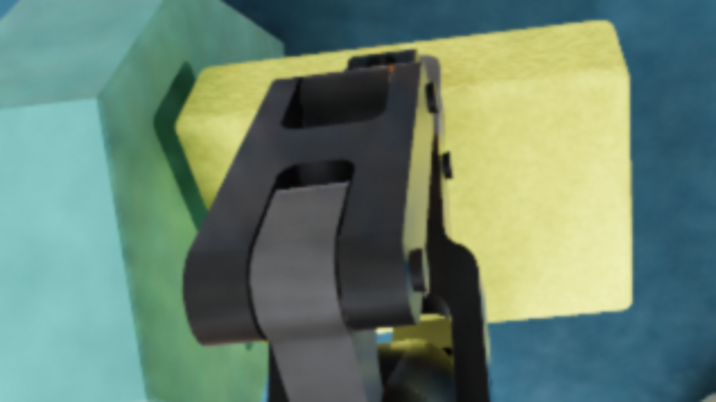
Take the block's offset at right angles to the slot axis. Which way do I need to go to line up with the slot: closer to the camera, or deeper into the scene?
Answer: Closer to the camera.
